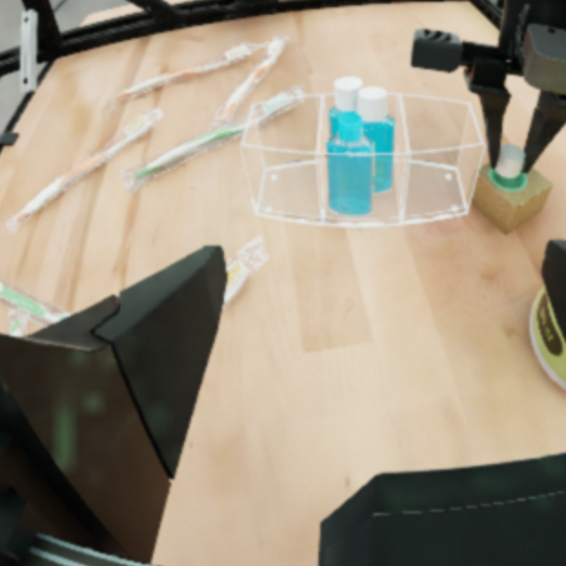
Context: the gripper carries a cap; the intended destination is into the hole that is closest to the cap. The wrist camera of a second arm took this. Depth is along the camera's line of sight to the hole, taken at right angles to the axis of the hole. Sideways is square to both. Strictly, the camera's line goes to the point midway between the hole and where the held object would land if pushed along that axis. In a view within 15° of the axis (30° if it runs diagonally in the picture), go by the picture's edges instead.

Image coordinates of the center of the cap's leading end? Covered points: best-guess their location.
[506, 168]
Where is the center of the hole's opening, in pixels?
[508, 176]
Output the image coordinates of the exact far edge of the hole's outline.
[511, 166]
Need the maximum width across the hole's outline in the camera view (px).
34 px
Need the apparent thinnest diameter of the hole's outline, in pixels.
22 px
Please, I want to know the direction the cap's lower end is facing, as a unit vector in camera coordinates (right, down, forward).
[-0.01, 0.65, 0.76]
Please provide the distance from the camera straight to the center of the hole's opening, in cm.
38.0 cm
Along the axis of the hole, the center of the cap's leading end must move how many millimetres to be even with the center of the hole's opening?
7.6 mm
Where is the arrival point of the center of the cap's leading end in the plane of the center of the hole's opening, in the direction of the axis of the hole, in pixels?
[504, 175]
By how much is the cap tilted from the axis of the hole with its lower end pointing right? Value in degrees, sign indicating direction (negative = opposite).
-2
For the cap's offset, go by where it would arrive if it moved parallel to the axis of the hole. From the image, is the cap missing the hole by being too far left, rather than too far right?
Yes
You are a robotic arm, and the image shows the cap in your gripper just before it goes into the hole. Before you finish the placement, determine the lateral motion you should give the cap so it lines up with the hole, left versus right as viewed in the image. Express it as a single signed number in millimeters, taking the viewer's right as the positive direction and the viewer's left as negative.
+3.2 mm
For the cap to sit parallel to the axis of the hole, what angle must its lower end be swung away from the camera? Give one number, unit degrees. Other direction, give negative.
0
